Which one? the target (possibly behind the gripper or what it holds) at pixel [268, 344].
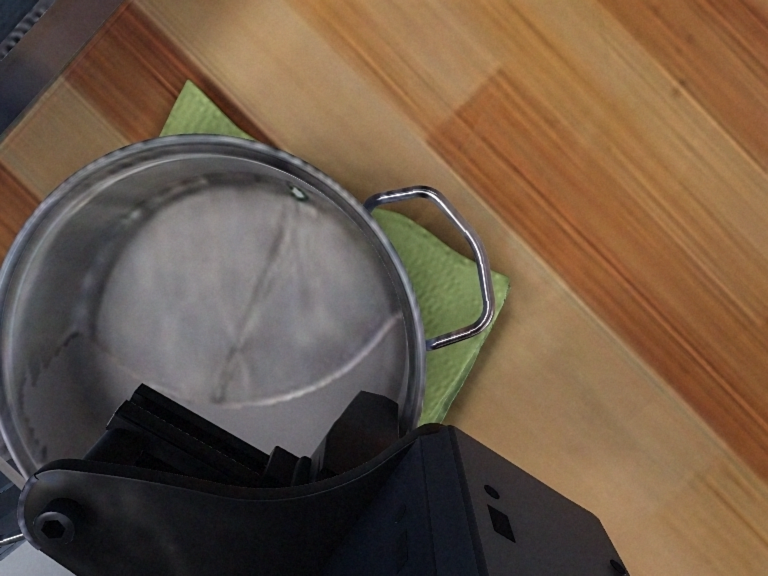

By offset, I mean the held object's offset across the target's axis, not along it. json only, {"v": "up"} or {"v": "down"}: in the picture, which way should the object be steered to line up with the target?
{"v": "down"}

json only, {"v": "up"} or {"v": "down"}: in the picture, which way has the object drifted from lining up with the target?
{"v": "up"}

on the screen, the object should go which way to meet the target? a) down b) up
a

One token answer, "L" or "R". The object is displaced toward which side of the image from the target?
L

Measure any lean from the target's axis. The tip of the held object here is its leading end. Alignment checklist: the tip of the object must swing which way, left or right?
left

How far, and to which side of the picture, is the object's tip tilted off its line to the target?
2° to the right
